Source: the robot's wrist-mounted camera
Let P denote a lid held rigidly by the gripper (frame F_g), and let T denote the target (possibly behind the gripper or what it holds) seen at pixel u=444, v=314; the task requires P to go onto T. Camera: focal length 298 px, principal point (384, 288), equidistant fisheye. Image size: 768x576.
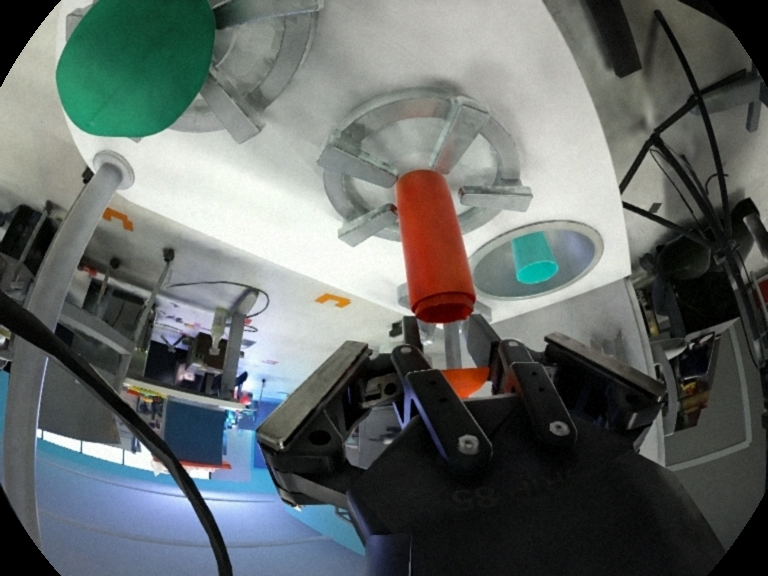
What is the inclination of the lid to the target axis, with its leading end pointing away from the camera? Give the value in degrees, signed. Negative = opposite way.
-8
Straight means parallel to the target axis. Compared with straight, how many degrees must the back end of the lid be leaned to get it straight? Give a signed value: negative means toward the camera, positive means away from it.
-8°
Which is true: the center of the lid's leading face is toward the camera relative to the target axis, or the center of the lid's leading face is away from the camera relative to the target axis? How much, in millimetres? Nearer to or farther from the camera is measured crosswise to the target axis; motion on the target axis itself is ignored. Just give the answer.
Away, 0.6 mm
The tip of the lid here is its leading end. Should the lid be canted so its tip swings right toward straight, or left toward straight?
Left
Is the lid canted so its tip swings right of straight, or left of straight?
Right
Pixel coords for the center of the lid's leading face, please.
(452, 369)
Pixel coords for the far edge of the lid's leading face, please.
(452, 371)
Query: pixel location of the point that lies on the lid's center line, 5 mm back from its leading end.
(452, 380)
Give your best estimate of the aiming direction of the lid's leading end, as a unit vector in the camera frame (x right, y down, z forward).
[0.01, -0.95, 0.32]
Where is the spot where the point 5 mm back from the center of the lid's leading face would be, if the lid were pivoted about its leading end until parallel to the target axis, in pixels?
(452, 380)
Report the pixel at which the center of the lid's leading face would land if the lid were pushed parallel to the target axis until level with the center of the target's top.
(447, 314)
